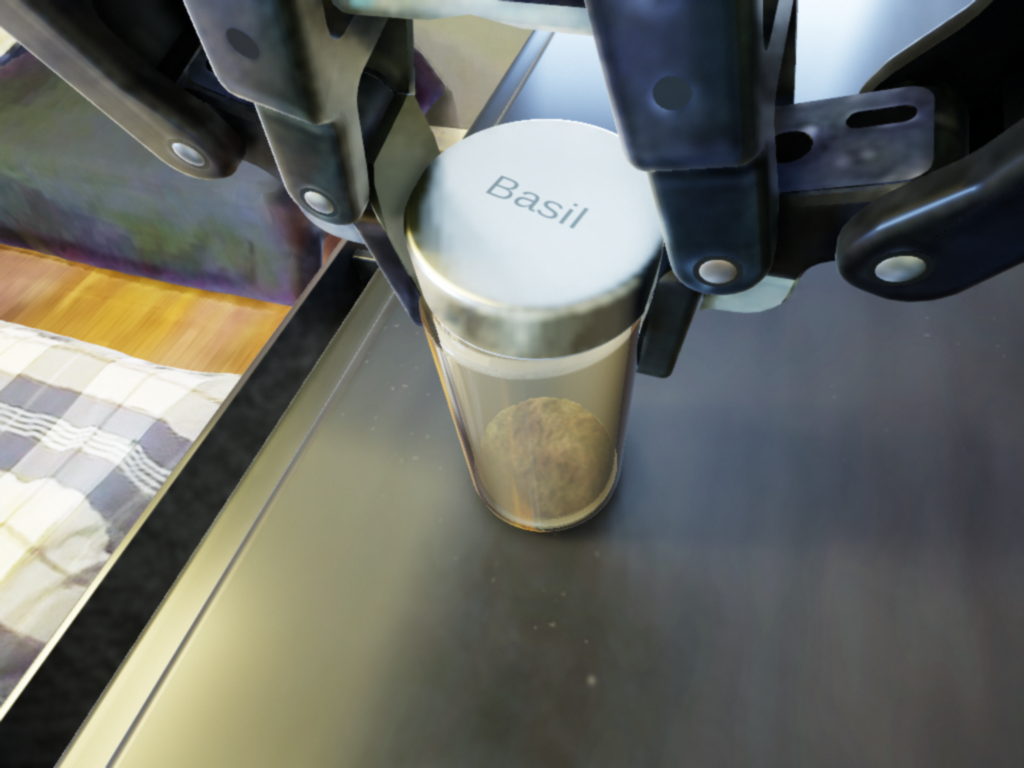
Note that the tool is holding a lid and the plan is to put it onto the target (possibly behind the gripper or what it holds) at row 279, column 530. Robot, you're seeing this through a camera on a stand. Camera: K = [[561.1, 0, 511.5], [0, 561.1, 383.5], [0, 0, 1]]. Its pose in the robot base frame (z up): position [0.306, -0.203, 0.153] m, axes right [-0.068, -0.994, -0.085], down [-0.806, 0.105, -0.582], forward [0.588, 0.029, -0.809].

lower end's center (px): (538, 259)
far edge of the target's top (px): (526, 208)
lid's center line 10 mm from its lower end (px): (537, 219)
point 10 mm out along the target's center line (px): (527, 237)
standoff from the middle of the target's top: 4.3 mm
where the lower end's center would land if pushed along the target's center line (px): (539, 277)
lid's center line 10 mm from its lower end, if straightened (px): (536, 214)

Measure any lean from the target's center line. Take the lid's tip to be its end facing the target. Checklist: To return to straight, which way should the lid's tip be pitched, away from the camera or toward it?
The tip should be pitched 5.9° toward the camera.

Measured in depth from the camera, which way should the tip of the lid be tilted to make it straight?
Toward the camera

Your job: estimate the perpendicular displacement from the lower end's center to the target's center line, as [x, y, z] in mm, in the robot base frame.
[-0.2, 1.8, 0.0]

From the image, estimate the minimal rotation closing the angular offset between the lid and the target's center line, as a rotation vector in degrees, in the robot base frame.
[0, 6, 0]

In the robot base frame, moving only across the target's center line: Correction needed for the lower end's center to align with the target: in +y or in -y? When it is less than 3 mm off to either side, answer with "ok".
ok
